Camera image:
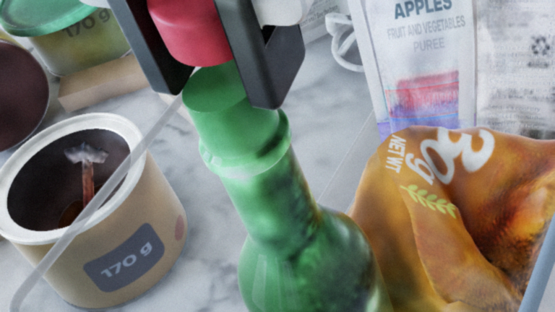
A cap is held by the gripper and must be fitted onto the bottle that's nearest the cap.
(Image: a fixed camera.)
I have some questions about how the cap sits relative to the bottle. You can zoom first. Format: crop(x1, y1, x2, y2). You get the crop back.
crop(90, 0, 300, 210)
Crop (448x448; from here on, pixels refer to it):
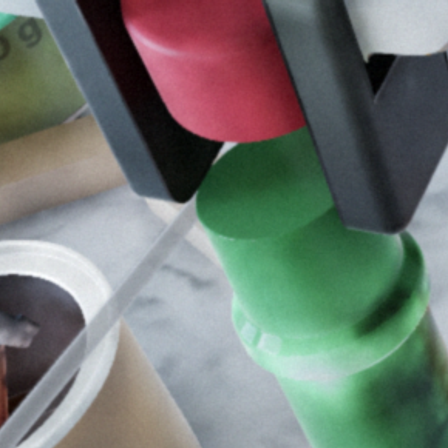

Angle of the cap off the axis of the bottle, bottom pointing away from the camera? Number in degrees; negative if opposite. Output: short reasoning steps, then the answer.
If it were straight, the cap would be seen about 58° from end-on
It's seen about 47° from end-on
Its back end leans 58 - 47 = 11° toward the camera, so its bottom points away from the camera
=> +11

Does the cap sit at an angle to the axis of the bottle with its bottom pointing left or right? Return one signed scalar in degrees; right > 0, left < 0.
-1
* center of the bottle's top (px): (277, 178)
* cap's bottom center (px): (264, 62)
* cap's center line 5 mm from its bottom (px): (251, 31)
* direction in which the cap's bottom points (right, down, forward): [0.22, 0.55, 0.80]
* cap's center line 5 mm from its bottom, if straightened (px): (248, 27)
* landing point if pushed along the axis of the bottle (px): (309, 167)
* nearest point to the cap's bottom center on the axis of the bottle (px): (229, 74)
